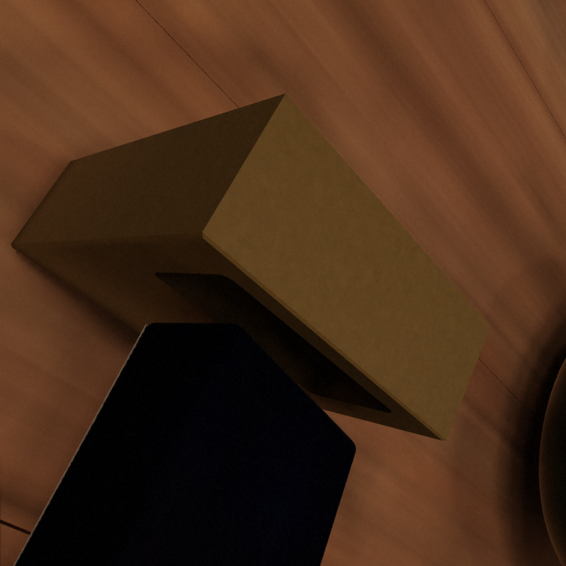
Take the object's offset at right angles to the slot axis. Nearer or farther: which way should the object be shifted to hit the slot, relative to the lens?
Nearer
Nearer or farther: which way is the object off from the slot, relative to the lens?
Farther
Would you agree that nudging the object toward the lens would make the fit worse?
No
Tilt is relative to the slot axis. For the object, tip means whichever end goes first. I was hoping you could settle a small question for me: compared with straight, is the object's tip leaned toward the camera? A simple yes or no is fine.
No
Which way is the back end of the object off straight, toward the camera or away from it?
Toward the camera, by 9°.
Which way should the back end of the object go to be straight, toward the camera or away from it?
Away from the camera, by 9°.
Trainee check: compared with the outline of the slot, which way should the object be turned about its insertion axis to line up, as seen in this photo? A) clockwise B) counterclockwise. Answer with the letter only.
B
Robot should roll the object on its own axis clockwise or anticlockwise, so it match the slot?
anticlockwise
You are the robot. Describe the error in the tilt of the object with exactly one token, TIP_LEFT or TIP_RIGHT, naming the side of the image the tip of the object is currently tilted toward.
TIP_LEFT
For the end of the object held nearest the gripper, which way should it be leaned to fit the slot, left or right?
left
